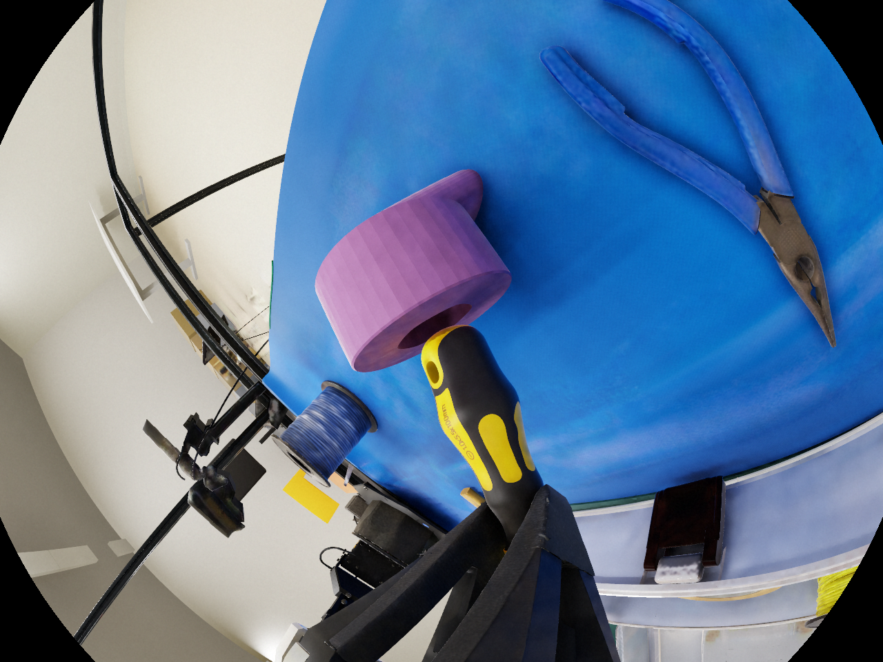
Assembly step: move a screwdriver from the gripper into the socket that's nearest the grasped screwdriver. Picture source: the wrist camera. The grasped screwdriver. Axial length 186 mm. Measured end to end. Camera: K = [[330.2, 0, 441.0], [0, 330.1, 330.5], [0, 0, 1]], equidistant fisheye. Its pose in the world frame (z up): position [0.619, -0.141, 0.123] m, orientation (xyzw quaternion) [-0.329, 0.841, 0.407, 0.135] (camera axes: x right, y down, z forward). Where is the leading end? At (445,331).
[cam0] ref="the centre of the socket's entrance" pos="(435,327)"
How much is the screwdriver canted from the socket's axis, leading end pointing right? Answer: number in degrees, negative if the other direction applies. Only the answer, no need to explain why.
7.1

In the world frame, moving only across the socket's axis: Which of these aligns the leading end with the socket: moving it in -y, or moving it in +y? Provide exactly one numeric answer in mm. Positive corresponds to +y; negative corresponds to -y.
-1

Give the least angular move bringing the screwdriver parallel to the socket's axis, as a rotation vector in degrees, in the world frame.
[-1, -10, -1]

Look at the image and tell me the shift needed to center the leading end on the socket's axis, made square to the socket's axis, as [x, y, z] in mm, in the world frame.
[1.5, -1.2, 3.6]

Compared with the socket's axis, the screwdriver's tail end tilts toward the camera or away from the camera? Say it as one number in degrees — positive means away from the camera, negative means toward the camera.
-7.4

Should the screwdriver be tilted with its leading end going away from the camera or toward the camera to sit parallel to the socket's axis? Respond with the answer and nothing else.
Toward

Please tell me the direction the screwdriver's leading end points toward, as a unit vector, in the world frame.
[0.84, 0.03, -0.54]

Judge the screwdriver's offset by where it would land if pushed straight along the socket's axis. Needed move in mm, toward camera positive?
3 mm

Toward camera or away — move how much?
3 mm toward the camera.

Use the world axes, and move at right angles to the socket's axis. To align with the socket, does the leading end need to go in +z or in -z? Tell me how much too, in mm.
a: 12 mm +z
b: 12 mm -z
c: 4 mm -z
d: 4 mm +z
d

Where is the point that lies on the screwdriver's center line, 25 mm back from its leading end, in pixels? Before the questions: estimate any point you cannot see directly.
(472,393)

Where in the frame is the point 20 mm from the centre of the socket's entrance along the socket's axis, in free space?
(463,375)

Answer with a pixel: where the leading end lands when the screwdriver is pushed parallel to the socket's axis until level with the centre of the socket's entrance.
(441,325)
